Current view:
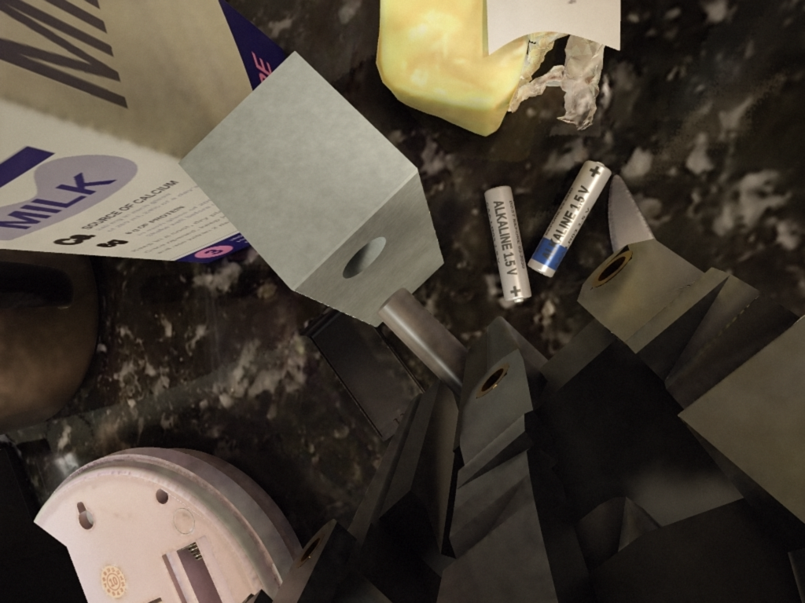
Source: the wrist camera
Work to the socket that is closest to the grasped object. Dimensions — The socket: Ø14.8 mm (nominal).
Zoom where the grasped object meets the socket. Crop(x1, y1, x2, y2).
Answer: crop(280, 180, 510, 410)
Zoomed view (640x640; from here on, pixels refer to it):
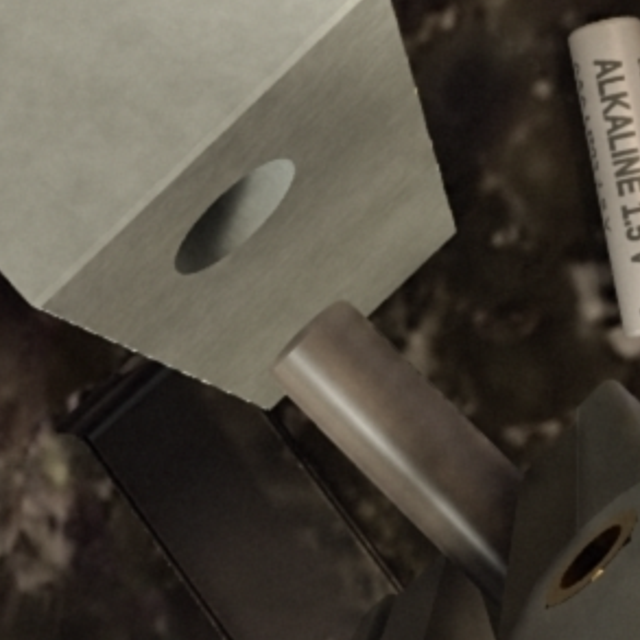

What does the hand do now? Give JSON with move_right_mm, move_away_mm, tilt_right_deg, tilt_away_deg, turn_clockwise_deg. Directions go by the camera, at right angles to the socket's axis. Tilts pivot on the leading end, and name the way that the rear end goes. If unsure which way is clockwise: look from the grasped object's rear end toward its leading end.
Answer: {"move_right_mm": 2.8, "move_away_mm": -2.8, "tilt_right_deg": -1, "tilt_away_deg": -5, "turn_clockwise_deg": 0}

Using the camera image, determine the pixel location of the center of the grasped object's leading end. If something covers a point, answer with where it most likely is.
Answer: [303, 333]

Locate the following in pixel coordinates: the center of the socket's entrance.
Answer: [235, 217]

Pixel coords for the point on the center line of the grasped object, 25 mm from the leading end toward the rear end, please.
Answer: [494, 524]

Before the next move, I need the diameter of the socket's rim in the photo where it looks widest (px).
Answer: 159 px

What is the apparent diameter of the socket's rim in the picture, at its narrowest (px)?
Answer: 50 px

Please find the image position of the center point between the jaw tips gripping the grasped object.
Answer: [569, 598]

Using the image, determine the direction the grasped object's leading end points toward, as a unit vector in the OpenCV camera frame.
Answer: [-0.70, -0.70, 0.11]

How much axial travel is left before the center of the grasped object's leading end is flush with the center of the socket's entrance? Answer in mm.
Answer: 11.9 mm

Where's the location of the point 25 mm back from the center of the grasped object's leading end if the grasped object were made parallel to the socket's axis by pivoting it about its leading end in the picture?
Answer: [489, 529]

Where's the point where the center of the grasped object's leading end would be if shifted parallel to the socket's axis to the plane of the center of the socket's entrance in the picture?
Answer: [220, 244]

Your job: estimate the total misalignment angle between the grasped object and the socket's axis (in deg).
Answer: 5°
